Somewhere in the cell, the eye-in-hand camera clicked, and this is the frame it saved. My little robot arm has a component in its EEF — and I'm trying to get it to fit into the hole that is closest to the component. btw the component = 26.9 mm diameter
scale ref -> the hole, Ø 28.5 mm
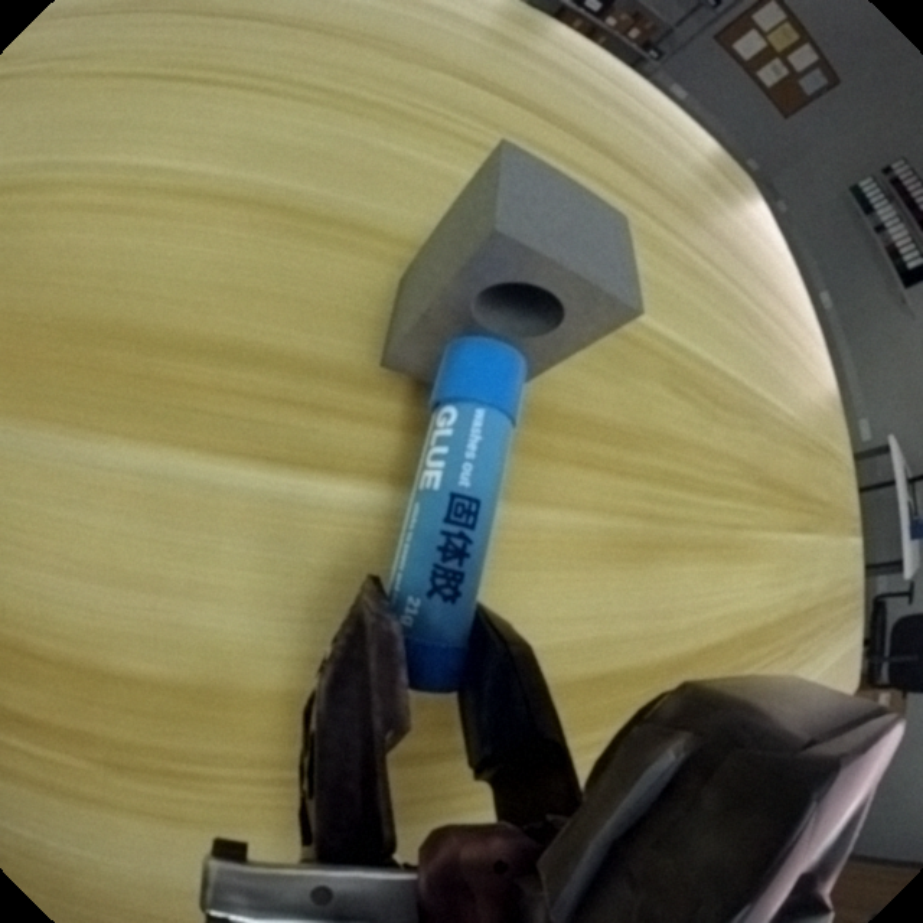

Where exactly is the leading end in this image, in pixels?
(486, 360)
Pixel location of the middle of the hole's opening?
(518, 312)
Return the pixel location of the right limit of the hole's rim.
(564, 317)
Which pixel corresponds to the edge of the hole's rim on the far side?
(515, 338)
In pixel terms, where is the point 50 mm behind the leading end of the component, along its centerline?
(450, 512)
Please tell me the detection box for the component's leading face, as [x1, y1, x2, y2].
[445, 335, 526, 381]
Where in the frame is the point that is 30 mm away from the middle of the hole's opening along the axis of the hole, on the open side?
(513, 400)
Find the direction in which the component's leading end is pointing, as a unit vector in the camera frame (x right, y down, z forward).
[0.22, -0.93, 0.29]
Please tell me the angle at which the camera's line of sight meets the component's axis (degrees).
58.9°
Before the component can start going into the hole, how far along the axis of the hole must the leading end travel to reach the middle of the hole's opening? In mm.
10.6 mm
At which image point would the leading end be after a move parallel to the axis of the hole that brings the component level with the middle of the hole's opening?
(488, 333)
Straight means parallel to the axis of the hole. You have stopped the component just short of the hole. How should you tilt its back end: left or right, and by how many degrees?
Right, 6.6°
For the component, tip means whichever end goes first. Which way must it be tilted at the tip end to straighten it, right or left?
left
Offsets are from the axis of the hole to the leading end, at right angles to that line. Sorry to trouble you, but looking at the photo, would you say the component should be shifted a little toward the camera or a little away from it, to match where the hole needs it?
toward
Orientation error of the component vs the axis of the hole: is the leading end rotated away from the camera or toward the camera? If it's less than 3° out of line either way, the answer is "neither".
neither
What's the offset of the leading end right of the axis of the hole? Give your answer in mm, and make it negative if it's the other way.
-8.9
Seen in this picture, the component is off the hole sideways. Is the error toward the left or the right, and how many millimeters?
Toward the left, 8.9 mm
